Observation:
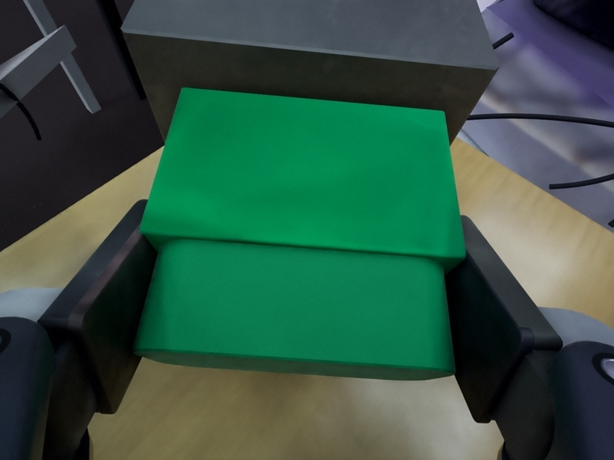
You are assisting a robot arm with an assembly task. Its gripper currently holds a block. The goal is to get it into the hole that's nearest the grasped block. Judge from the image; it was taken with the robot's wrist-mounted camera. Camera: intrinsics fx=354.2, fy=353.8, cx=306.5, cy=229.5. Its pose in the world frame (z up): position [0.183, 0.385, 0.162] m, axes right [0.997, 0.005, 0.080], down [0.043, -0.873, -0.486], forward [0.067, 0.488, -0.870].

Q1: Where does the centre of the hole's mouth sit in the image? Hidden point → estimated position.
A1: x=299, y=138
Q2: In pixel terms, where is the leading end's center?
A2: x=310, y=142
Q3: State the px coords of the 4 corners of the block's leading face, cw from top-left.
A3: x=180, y=86, x=446, y=110, x=405, y=183, x=206, y=166
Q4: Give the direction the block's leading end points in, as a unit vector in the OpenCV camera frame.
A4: [0.06, -0.89, 0.45]
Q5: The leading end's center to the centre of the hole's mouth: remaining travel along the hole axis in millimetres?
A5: 14.3 mm
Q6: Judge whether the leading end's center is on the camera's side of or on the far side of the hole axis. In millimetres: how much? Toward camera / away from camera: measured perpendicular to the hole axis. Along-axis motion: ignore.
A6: camera's side, 13.8 mm
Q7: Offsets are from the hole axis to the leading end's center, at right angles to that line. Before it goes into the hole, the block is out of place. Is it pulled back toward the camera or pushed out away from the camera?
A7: Pulled back
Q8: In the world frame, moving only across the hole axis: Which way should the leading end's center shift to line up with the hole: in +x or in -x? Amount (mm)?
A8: -x, 2.8 mm
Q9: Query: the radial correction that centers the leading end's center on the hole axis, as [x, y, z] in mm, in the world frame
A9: [-2.8, 0.1, -13.9]
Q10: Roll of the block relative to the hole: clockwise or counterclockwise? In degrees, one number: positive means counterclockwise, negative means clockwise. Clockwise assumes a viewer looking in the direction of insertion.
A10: 0.9
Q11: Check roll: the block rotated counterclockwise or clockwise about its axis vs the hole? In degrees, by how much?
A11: counterclockwise, 0.9°
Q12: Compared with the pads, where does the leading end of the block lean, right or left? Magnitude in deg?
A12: right, 2.1°
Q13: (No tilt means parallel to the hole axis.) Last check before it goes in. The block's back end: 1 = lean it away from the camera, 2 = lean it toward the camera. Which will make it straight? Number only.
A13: 2
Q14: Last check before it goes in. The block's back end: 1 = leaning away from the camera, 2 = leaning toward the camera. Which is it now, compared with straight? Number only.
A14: 1
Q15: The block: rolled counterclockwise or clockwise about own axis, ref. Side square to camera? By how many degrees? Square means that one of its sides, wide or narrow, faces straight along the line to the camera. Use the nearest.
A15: clockwise, 1.4°
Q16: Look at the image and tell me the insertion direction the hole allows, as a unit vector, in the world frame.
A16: [0.04, 1.00, 0.00]
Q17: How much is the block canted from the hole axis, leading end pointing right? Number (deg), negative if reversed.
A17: 0.7
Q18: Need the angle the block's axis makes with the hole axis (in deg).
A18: 3.0°
